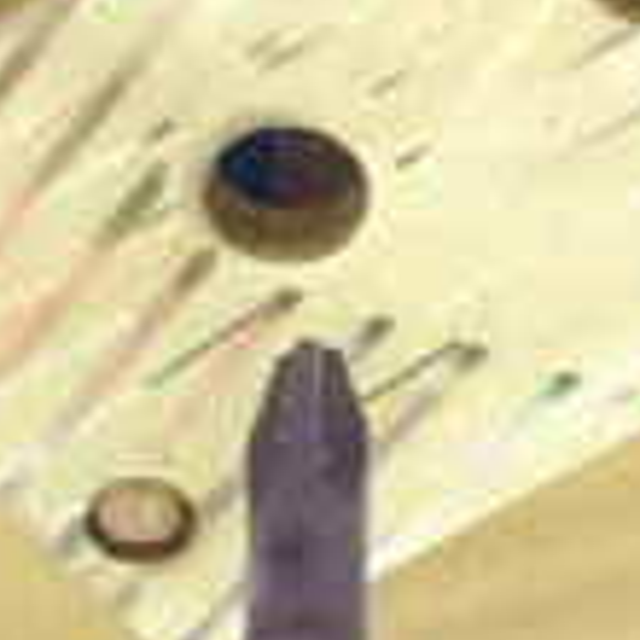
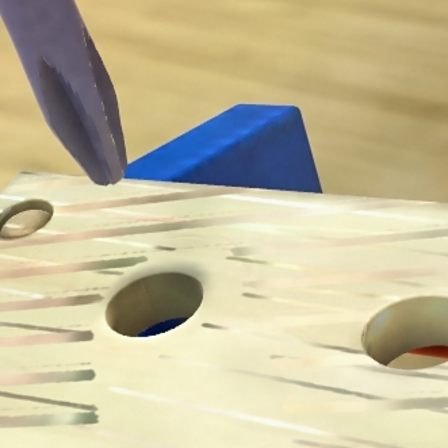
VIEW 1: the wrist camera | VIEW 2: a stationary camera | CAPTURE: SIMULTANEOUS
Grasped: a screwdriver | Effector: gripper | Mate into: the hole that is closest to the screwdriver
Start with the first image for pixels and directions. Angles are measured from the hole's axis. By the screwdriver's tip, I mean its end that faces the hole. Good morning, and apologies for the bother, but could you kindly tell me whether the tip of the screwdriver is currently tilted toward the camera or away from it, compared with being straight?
Toward

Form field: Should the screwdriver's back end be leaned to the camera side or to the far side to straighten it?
The back end should be leaned 3.4° to the camera side.

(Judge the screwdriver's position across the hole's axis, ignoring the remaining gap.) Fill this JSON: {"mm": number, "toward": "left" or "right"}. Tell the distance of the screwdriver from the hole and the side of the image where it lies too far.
{"mm": 2.4, "toward": "right"}

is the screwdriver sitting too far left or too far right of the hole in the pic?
too far right
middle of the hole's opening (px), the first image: (287, 197)
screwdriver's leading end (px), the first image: (310, 355)
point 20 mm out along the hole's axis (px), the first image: (282, 327)
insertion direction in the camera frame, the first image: [0.00, -0.62, 0.78]
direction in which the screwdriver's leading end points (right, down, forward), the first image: [0.00, -0.67, 0.74]
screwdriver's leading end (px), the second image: (112, 177)
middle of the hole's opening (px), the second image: (153, 303)
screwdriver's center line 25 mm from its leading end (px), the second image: (44, 24)
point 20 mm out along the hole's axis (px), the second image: (114, 192)
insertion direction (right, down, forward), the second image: [0.31, 0.78, 0.54]
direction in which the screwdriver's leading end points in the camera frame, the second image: [0.36, 0.75, 0.55]
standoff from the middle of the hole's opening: 23.8 mm
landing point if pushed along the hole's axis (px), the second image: (159, 311)
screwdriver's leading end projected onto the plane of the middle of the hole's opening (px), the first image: (314, 198)

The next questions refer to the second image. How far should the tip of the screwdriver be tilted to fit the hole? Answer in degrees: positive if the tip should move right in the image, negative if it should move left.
-3.3°
